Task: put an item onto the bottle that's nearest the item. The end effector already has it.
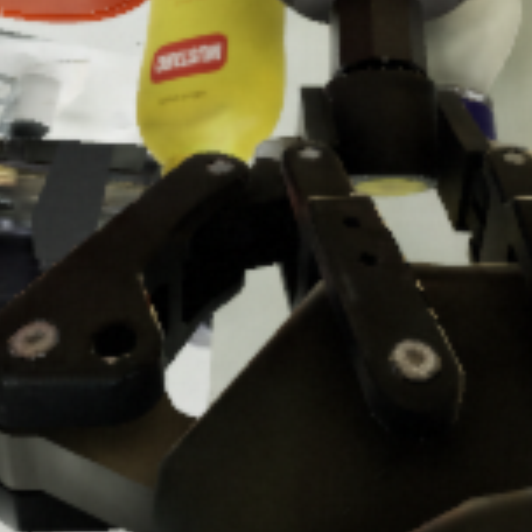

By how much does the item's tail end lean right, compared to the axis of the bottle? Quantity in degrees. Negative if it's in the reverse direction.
0
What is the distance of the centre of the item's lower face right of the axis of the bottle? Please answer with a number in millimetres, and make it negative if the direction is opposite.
-0.4
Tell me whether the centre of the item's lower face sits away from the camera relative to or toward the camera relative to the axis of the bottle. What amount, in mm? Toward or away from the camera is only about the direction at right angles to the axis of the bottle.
Can't tell exactly from this view: somewhere between 3.0 mm toward and 7.0 mm away. I'd look again from closer, or from another side.
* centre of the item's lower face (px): (378, 91)
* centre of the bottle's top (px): (378, 77)
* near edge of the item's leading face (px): (376, 68)
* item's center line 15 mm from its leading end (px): (380, 144)
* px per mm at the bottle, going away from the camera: 1.5
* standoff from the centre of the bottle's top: 2.4 mm
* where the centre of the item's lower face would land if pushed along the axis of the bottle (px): (377, 83)
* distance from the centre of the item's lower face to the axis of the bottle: 3.6 mm
